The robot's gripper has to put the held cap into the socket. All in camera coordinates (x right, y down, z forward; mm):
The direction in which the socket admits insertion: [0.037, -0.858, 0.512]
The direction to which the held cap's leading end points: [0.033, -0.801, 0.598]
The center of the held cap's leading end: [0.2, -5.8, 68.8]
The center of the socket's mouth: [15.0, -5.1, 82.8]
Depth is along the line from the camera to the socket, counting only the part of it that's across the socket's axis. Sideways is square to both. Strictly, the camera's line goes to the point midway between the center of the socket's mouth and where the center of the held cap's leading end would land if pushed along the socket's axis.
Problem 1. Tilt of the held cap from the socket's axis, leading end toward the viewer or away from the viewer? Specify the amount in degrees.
6 degrees away
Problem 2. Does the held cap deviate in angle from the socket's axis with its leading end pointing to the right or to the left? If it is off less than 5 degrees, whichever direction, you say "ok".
ok
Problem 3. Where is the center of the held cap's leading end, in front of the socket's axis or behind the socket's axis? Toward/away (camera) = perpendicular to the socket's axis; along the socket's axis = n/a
in front
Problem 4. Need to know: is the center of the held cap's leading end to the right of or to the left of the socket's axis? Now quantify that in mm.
13.3 mm left
